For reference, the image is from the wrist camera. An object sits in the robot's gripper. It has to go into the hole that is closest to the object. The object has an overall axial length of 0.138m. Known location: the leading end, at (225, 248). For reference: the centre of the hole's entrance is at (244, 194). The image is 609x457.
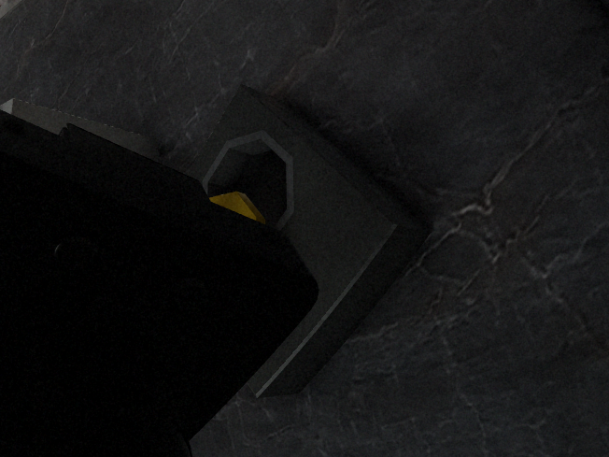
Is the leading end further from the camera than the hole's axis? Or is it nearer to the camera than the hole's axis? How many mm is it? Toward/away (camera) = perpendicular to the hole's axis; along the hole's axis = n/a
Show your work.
Leading end at (225, 248), hole at (244, 194)
Gap along the axis ≈ 5.9 mm
Pushed straight in, it lands at (236, 249)
Its miss has a component of 3.1 px nearer to the camera
Scale that way ≈ 1.96 px/mm
Offset = 3.1 / 1.96 = 1.6 mm
=> Nearer, 1.6 mm
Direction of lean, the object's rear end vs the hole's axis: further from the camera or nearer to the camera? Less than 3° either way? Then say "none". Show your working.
If it were straight, the object would be seen about 44° from end-on
It's seen about 48° from end-on
Its rear end leans 48 - 44 = 4° further from the camera, so its leading end points nearer to the camera
=> Further
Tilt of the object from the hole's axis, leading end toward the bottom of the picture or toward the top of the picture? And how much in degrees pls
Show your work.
Leading end at (225, 248)
10 mm back along its center line: (205, 242)
If it were straight, that would be at (206, 245)
The difference has a component of 2.6 px toward the top of the picture
At about 2.86 px/mm, that's 2.6 / 2.86 = 0.9 mm
Its rear end leans asin(0.9 / 10) = 5° that way, so its leading end points toward the bottom of the picture
=> Down, 5°
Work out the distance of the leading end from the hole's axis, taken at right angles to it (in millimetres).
20.4 mm
